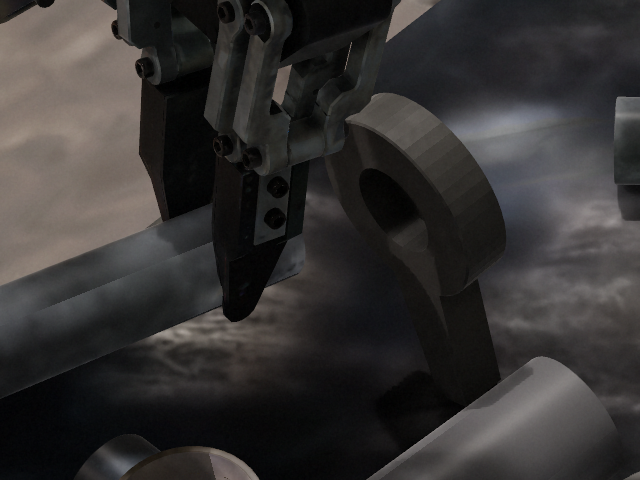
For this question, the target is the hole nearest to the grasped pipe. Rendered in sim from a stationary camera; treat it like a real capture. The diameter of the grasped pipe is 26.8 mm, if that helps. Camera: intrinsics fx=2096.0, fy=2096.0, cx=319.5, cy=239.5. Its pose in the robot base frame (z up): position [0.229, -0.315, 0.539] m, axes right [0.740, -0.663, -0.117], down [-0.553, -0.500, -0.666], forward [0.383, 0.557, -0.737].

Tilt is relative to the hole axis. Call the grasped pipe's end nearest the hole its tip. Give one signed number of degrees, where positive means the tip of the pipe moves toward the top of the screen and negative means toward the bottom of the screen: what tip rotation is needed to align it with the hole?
12.7
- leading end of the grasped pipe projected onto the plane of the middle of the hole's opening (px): x=356, y=171
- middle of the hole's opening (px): x=393, y=210
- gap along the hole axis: 29 mm

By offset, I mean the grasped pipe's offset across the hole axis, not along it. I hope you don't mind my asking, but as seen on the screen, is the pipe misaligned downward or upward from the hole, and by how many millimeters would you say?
Upward, 15 mm

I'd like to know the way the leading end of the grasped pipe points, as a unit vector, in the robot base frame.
[0.97, -0.11, -0.22]

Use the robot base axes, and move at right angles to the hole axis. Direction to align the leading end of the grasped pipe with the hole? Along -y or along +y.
-y

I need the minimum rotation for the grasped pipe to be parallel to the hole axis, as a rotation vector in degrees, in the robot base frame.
[0, -13, 6]
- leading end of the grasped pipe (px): x=278, y=229
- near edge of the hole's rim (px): x=410, y=198
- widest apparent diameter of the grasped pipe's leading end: 98 px
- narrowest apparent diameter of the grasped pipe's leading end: 45 px
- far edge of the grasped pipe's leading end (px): x=259, y=242

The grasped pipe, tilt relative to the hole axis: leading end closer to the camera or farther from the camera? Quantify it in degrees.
farther, 6.3°

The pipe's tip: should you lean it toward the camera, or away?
toward

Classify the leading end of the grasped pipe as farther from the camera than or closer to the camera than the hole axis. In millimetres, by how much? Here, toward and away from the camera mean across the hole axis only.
farther, 4 mm

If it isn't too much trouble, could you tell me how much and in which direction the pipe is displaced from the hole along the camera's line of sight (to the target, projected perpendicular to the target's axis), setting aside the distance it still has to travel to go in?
4 mm away from the camera
